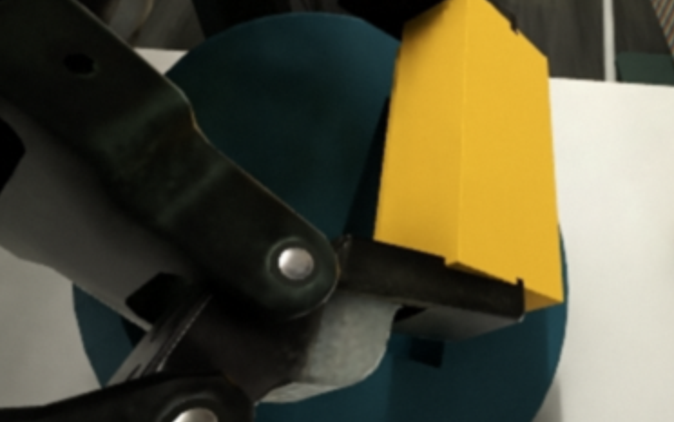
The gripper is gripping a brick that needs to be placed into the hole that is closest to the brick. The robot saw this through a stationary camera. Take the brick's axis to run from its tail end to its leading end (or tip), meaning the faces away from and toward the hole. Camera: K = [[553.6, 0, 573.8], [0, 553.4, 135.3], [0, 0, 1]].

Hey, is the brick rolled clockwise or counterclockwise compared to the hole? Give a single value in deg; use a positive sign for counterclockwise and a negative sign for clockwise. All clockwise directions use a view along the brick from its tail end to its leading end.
9

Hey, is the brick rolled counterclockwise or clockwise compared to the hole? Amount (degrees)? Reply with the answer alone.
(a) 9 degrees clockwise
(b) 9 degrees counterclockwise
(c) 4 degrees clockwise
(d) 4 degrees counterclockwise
b

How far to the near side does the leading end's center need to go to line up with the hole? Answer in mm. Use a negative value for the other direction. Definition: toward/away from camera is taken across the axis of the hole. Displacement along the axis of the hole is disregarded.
-5.7

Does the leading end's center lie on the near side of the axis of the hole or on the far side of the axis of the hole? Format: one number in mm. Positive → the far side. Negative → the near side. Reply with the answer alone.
-5.7

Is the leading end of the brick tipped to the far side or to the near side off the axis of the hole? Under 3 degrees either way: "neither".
near side

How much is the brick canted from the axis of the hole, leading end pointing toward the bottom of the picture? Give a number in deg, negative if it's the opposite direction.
-7

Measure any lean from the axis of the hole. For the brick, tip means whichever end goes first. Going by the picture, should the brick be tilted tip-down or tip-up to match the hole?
tip-down
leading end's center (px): (428, 169)
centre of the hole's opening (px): (411, 221)
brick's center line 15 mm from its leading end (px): (480, 148)
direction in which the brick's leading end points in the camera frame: [-0.86, 0.33, 0.40]
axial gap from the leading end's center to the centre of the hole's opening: 20.4 mm
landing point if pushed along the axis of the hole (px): (377, 201)
